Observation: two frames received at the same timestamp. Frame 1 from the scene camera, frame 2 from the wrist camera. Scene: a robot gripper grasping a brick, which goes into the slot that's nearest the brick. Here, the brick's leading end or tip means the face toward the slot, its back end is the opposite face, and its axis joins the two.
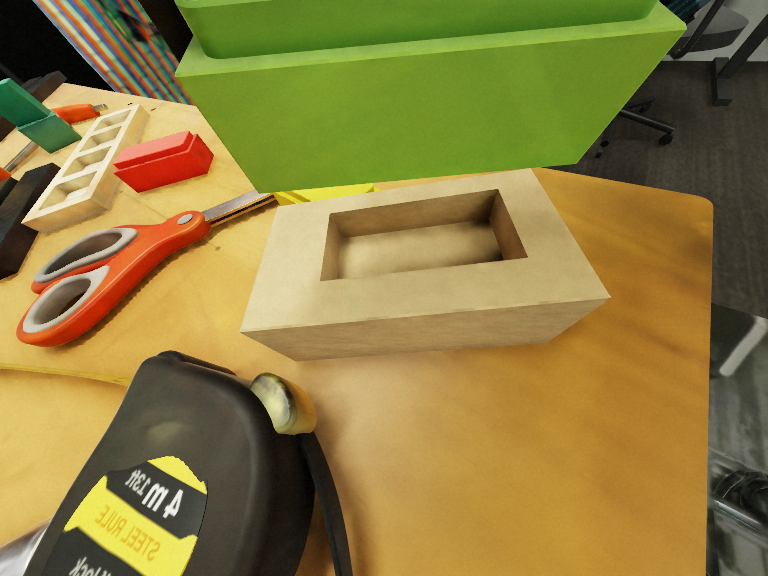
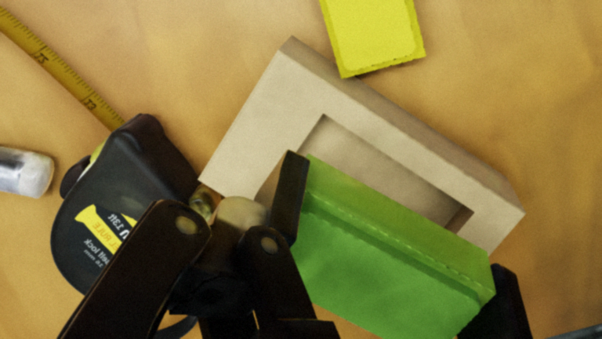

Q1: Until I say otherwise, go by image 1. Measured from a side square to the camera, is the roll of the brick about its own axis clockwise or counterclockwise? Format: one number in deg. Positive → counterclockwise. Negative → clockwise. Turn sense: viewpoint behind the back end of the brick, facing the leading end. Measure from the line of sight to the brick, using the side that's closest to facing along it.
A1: 9.1

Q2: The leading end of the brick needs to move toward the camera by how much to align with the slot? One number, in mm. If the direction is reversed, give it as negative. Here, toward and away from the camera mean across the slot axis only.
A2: 0

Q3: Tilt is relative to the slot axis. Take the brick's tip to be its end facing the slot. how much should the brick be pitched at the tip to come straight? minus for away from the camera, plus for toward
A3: +8.4°

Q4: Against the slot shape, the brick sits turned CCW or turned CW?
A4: CCW

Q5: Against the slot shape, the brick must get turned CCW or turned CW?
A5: CW

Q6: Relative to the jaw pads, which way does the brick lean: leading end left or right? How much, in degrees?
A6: Right, 2.6 deg

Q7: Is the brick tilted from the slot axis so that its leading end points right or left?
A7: Left

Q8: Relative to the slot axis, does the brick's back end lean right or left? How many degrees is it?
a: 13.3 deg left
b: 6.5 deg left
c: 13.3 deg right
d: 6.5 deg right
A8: d
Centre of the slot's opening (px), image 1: (414, 232)
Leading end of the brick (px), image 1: (408, 127)
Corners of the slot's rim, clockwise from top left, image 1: (328, 213), (497, 188), (529, 257), (320, 281)
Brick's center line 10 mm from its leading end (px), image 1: (411, 72)
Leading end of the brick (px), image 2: (371, 239)
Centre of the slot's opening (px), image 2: (373, 198)
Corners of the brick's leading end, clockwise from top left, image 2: (307, 152), (487, 251), (427, 314), (257, 226)
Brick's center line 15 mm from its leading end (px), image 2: (370, 269)
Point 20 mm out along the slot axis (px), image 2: (372, 220)
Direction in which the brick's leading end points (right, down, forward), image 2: [0.11, -0.50, 0.86]
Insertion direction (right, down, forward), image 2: [0.11, -0.33, 0.94]
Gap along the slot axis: 33 mm
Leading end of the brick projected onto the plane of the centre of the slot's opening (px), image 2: (372, 198)
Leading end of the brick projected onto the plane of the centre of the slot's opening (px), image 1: (413, 233)

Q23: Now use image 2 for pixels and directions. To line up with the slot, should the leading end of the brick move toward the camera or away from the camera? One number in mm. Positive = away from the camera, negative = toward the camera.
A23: 0
